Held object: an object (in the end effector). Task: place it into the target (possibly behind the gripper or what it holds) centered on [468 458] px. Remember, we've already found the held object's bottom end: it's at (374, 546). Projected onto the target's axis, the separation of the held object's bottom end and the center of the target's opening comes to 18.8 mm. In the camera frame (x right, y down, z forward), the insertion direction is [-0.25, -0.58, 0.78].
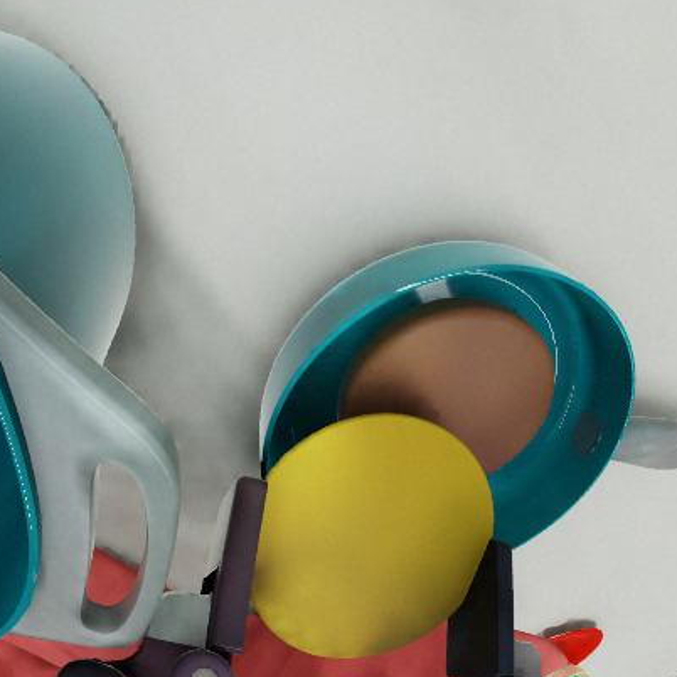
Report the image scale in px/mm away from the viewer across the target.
2.4

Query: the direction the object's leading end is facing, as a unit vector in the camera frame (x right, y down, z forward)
[-0.36, -0.15, 0.92]

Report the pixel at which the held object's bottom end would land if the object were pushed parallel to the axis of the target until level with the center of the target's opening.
(359, 493)

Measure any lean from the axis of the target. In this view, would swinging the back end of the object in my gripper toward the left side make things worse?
No

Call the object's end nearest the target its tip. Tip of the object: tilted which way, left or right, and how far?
15° to the left

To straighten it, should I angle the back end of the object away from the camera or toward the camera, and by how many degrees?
Away from the camera, 23 degrees
